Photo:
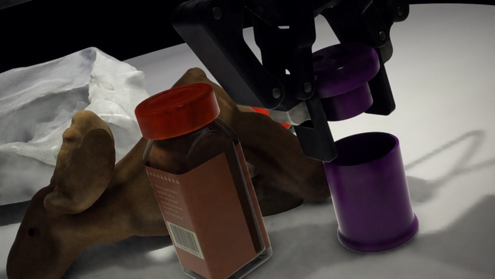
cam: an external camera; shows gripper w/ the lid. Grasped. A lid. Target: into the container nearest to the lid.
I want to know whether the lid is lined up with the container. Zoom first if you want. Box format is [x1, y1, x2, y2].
[250, 10, 440, 200]
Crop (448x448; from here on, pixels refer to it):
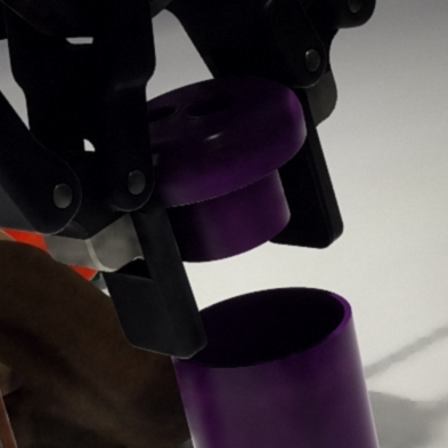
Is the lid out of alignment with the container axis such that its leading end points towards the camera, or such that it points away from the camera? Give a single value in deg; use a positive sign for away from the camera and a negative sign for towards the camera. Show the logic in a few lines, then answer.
If it were straight, the lid would be seen about 71° from end-on
It's seen about 67° from end-on
Its top leans 71 - 67 = 4° towards the camera, so its leading end points away from the camera
Answer: 4
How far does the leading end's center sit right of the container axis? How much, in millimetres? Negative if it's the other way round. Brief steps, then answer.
Leading end at (226,230), container at (258,325)
Gap along the axis ≈ 25.0 mm
Pushed straight in, it lands at (249,330)
Its miss has a component of 10.2 px left
Scale that way ≈ 4.38 px/mm
Offset = 10.2 / 4.38 = 2.3 mm
Answer: -2.3
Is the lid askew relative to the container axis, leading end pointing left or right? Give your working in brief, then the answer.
Leading end at (226,230)
30 mm back along its center line: (188,109)
If it were straight, that would be at (197,103)
The difference has a component of 9.5 px left
At about 4.66 px/mm, that's 9.5 / 4.66 = 2.0 mm
Its top leans asin(2.0 / 30) = 4° that way, so its leading end points right
Answer: Right
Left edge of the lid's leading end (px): (164,248)
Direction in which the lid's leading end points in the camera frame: [0.34, 0.86, 0.39]
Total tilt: 6°
